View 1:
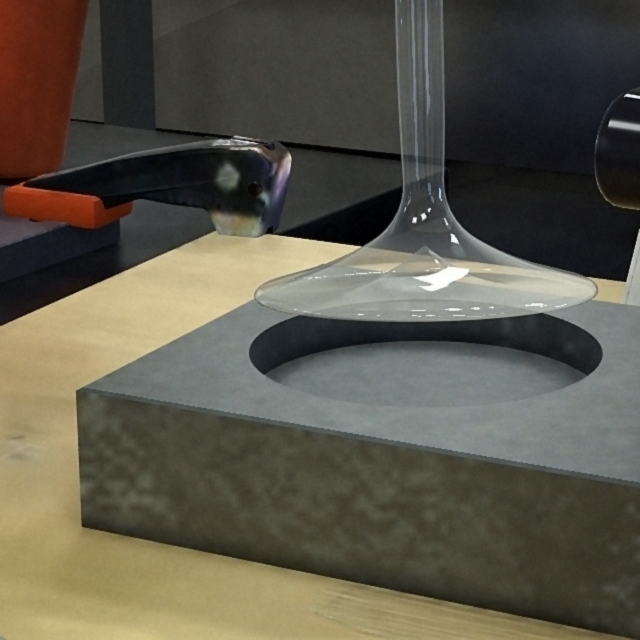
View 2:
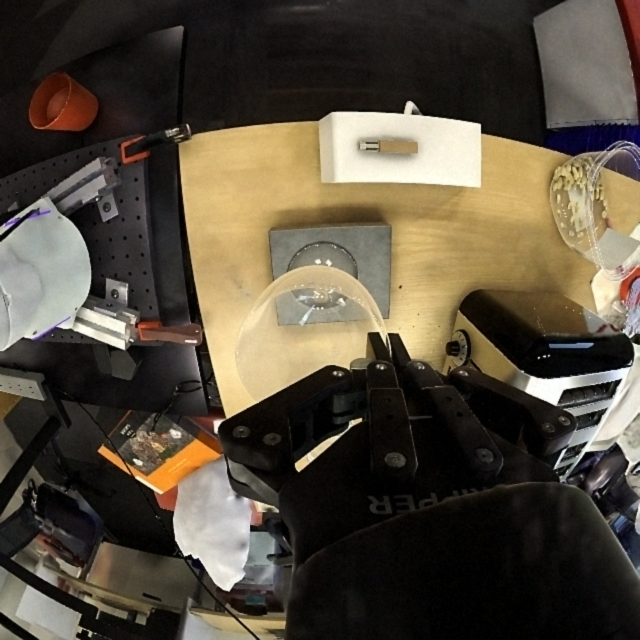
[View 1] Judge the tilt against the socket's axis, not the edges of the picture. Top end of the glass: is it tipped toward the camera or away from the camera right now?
away
